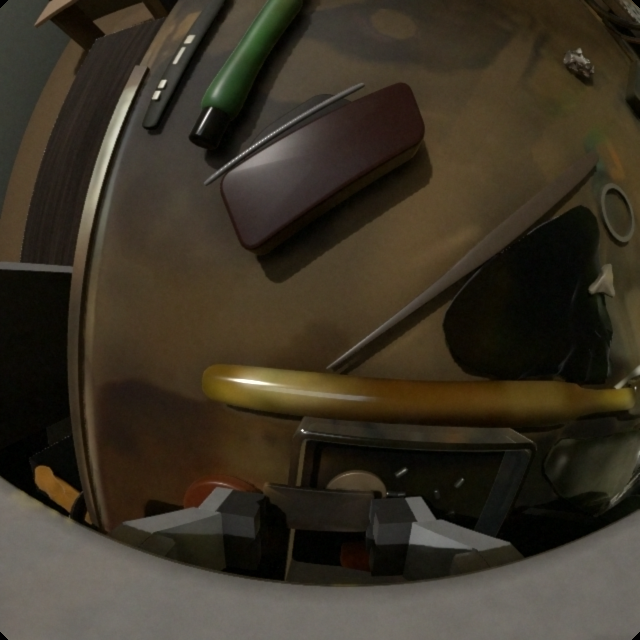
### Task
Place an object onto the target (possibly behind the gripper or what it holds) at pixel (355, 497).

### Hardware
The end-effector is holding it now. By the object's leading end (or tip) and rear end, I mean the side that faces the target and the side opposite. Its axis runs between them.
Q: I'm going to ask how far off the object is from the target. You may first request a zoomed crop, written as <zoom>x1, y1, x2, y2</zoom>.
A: <zoom>200, 360, 410, 570</zoom>
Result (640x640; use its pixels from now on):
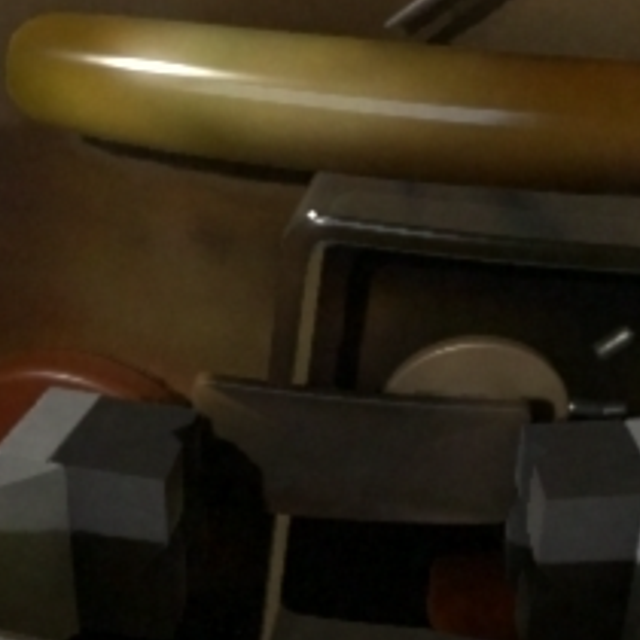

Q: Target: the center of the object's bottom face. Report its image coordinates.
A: (360, 448)

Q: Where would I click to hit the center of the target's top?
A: (474, 419)

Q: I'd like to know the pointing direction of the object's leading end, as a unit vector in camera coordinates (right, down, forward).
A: [0.03, -0.07, 1.00]

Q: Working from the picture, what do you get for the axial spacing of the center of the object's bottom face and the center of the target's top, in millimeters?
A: 10

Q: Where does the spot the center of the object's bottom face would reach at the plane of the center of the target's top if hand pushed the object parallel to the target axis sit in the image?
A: (366, 392)

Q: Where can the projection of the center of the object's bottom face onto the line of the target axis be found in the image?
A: (479, 476)

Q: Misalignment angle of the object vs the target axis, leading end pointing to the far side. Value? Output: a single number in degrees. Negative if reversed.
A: 1

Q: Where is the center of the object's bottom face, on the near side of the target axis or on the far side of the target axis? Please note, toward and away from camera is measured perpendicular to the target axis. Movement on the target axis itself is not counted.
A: Near side

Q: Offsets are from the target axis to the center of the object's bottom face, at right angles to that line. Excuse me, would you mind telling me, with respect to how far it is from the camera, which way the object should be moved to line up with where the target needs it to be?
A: Farther from the camera

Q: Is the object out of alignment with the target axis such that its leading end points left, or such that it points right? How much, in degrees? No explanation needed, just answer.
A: 1° left
